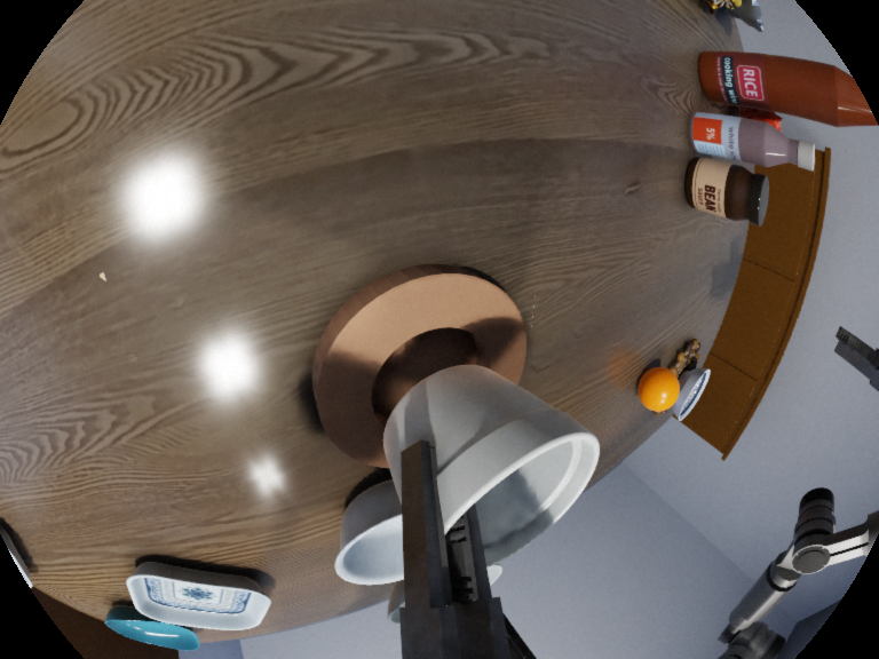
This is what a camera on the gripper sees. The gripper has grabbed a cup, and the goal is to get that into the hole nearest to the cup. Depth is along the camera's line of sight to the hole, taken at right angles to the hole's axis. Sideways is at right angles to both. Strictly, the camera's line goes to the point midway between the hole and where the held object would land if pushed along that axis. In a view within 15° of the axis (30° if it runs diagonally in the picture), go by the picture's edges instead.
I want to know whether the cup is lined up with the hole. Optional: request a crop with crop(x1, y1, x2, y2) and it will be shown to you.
crop(310, 270, 640, 600)
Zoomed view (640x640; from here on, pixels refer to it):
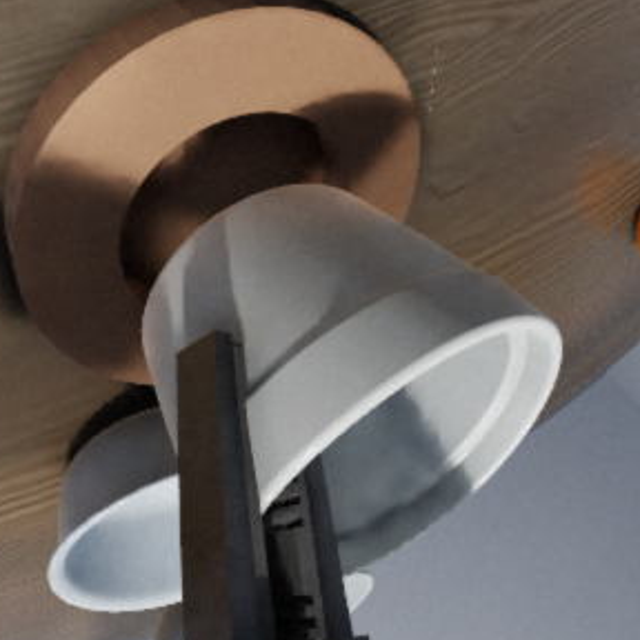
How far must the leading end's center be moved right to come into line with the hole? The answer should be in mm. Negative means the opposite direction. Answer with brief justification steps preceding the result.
Leading end at (265, 295), hole at (241, 227)
Gap along the axis ≈ 29.9 mm
Pushed straight in, it lands at (219, 232)
Its miss has a component of 21.0 px left
Scale that way ≈ 3.31 px/mm
Offset = 21.0 / 3.31 = 6.3 mm
Answer: 6.3
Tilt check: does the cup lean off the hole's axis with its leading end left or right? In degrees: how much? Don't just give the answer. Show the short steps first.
Leading end at (265, 295)
50 mm back along its center line: (373, 428)
If it were straight, that would be at (369, 431)
The difference has a component of 5.3 px right
At about 4.58 px/mm, that's 5.3 / 4.58 = 1.2 mm
Its rear end leans asin(1.2 / 50) = 1° that way, so its leading end points left
Answer: 1° left
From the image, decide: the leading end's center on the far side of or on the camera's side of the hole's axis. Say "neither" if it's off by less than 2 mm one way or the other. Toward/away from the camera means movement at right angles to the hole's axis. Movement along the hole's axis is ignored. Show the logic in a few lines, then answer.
Leading end at (265, 295), hole at (241, 227)
Gap along the axis ≈ 29.9 mm
Pushed straight in, it lands at (219, 232)
Its miss has a component of 9.1 px towards the camera
Scale that way ≈ 2.39 px/mm
Offset = 9.1 / 2.39 = 3.8 mm
Answer: camera's side
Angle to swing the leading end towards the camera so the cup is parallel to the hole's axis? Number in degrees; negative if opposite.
0
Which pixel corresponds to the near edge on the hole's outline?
(180, 142)
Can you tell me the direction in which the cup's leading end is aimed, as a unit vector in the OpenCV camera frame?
[-0.46, -0.41, 0.79]
